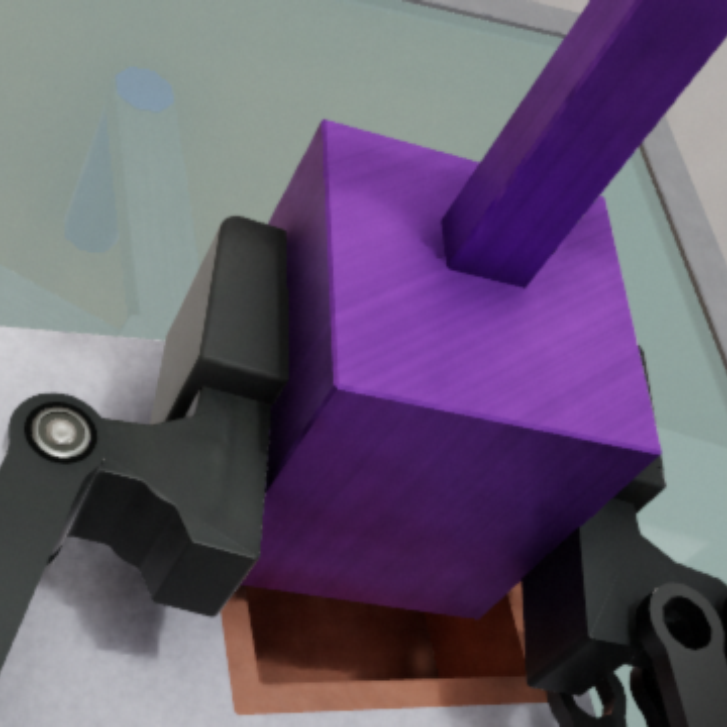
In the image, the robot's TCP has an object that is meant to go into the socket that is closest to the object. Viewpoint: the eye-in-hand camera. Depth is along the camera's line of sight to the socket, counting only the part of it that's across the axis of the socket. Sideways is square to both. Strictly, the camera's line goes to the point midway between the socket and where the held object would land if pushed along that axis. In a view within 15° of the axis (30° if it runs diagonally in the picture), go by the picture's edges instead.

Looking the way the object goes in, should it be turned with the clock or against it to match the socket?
Against it

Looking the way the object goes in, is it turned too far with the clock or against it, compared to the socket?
With it

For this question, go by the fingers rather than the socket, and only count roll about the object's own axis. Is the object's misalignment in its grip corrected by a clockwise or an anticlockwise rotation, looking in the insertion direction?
Clockwise

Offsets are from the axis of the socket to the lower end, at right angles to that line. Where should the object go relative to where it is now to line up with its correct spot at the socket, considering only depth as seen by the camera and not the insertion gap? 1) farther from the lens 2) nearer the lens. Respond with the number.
2

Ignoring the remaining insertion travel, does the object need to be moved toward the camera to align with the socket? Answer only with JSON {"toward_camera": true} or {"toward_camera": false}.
{"toward_camera": true}

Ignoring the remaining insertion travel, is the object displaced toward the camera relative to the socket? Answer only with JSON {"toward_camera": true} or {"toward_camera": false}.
{"toward_camera": false}

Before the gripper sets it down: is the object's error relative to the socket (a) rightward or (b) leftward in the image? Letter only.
b

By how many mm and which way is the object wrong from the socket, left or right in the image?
7.4 mm left
